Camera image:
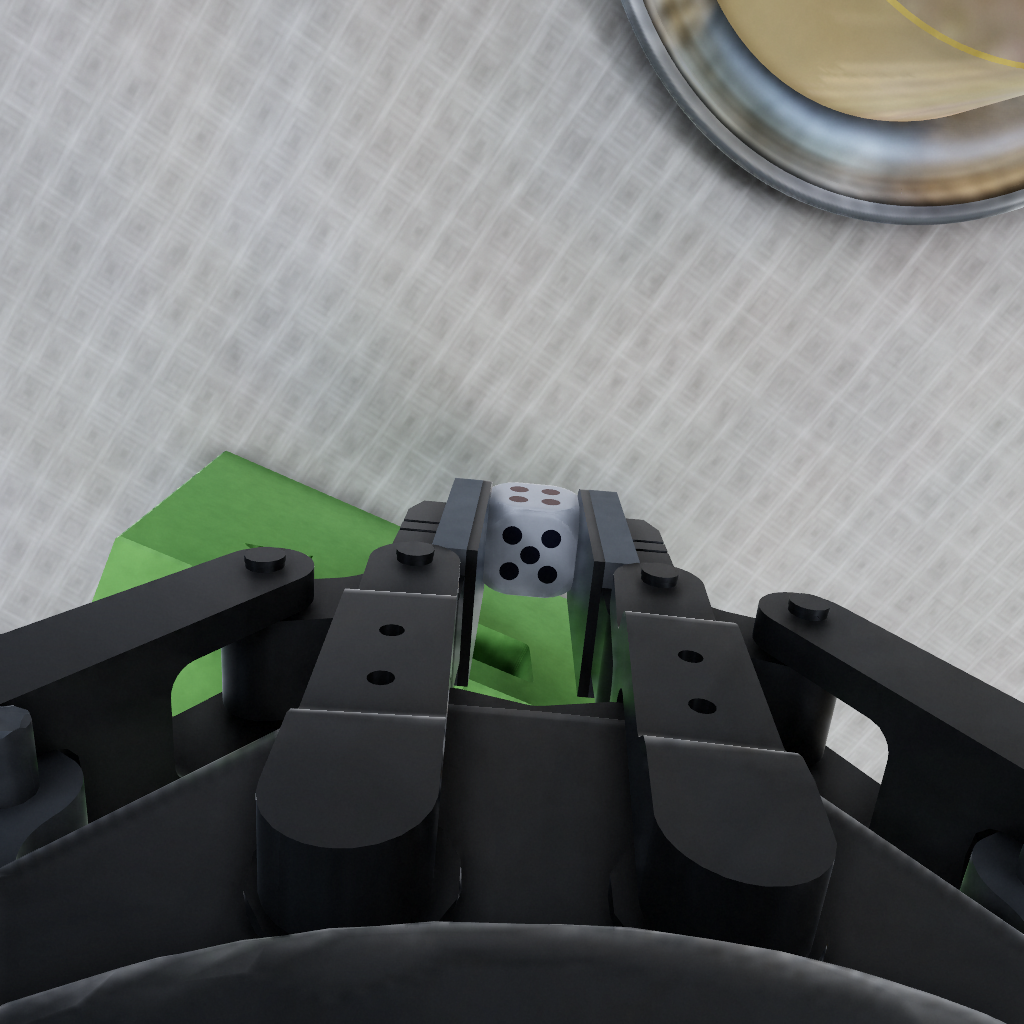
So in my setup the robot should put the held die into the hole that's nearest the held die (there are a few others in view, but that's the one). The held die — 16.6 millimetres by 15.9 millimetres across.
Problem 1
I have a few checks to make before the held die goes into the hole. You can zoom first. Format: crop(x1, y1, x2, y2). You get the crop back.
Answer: crop(370, 450, 680, 760)
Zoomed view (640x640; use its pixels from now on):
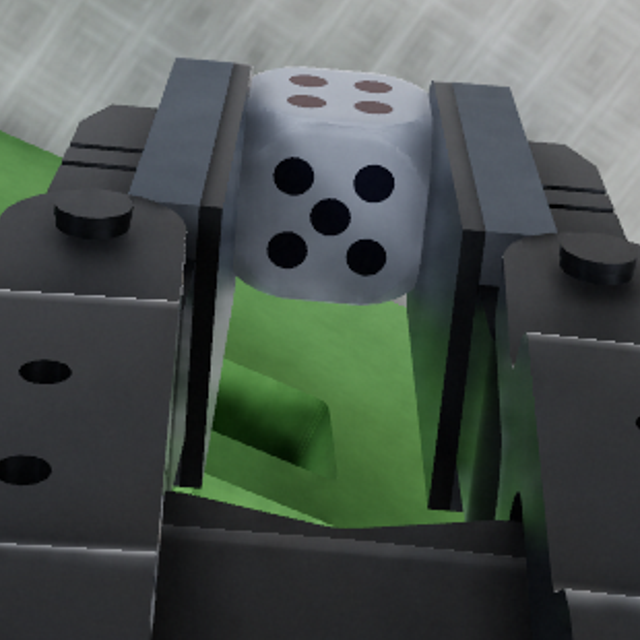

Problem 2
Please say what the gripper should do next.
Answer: Tilt the held die's tail end 20 degrees to the right and 7 degrees further from the camera, pivoting on its leading end. Roll it 4 degrees anticlockwise, as seen from its tail end. Move the held die 4 mm further from the camera. Then guide it straight in.

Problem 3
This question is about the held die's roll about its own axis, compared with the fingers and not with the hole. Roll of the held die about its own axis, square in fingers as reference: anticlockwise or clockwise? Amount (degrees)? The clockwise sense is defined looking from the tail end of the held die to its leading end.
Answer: 0 degrees

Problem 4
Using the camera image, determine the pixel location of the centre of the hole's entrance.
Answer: (251,406)

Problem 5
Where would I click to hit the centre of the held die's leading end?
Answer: (323,269)

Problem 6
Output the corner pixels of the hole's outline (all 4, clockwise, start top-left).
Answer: (170,335), (328,402), (338,483), (164,411)

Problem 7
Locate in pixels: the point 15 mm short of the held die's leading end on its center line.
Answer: (338,111)

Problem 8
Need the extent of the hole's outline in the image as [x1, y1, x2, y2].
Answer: [164, 335, 338, 483]

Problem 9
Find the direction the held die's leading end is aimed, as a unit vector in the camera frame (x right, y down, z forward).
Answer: [-0.08, 0.94, 0.33]

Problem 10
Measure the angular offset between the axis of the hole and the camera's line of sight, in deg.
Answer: 67 degrees

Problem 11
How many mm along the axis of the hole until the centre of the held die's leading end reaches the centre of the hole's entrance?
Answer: 17 mm

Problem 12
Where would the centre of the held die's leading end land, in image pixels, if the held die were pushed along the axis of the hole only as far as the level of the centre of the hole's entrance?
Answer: (244,421)
